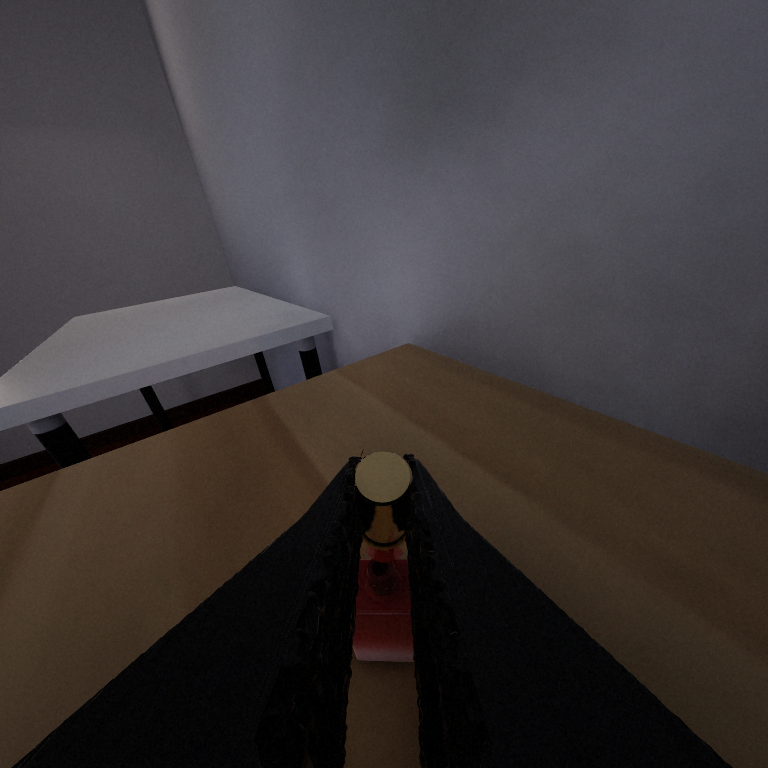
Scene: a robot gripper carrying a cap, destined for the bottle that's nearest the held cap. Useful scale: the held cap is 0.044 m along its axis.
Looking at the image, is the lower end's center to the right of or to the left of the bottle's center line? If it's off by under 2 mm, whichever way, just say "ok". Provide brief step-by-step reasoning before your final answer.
Lower end at (385, 535), bottle at (380, 567)
Gap along the axis ≈ 18.7 mm
Pushed straight on, it lands at (390, 567)
Its miss has a component of 10.3 px to the right
Scale that way ≈ 2.63 px/mm
Offset = 10.3 / 2.63 = 3.9 mm
Answer: Right

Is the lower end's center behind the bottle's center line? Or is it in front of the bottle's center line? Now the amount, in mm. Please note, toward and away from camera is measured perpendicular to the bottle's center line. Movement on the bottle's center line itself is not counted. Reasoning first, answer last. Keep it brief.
Lower end at (385, 535), bottle at (380, 567)
Gap along the axis ≈ 18.7 mm
Pushed straight on, it lands at (390, 567)
Its miss has a component of 2.4 px toward the viewer
Scale that way ≈ 2.57 px/mm
Offset = 2.4 / 2.57 = 0.9 mm
Answer: In front, 0.9 mm

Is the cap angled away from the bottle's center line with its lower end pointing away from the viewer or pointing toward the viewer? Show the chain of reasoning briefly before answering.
If it were straight, the cap would be seen about 36° from end-on
It's seen about 18° from end-on
Its top leans 36 - 18 = 18° toward the viewer, so its lower end points away from the viewer
Answer: Away

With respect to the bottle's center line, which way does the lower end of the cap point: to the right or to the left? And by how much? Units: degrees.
Left, 2°
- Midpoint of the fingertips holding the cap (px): (384, 472)
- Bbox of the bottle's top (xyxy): [367, 554, 393, 581]
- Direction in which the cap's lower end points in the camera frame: [0.02, 0.70, 0.71]
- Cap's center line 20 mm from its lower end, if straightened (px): (378, 495)
